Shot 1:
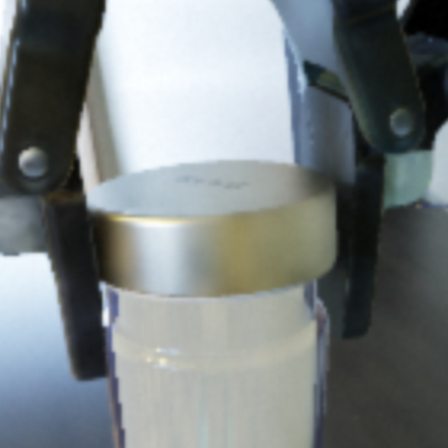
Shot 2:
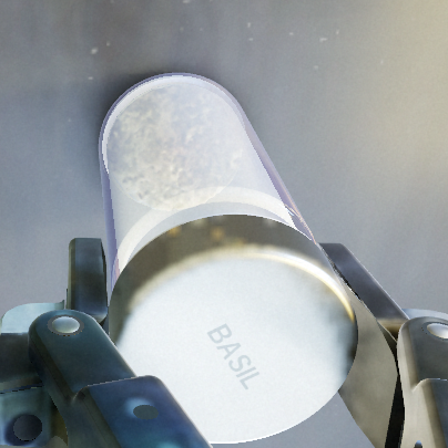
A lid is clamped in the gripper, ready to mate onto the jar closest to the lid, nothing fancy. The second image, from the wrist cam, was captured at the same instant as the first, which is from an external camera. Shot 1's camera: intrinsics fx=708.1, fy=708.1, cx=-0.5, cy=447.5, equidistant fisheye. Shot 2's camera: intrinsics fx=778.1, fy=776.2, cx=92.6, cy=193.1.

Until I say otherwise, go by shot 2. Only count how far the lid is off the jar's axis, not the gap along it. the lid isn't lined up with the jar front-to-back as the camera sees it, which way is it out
forward, toward the camera
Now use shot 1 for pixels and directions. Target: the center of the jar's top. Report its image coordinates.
(212, 306)
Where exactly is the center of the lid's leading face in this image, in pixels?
(214, 256)
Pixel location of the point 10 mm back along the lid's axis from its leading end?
(208, 203)
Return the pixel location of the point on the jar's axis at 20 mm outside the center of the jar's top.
(203, 203)
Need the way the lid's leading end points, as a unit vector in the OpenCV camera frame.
[0.20, 0.83, 0.52]
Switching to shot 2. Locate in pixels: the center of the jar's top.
(216, 285)
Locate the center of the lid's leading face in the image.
(222, 310)
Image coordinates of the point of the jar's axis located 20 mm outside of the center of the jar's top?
(235, 346)
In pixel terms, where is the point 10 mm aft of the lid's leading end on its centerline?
(231, 343)
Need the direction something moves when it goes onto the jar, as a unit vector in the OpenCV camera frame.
[-0.03, -0.46, 0.89]
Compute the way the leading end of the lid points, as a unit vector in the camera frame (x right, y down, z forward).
[-0.04, -0.47, 0.88]
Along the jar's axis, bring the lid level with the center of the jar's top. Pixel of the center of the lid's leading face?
(213, 281)
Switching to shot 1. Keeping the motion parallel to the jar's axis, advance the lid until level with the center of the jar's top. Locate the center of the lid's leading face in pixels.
(217, 307)
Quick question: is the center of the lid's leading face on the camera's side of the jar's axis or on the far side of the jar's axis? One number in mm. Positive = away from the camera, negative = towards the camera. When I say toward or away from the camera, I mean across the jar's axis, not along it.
-1
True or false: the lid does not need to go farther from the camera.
False
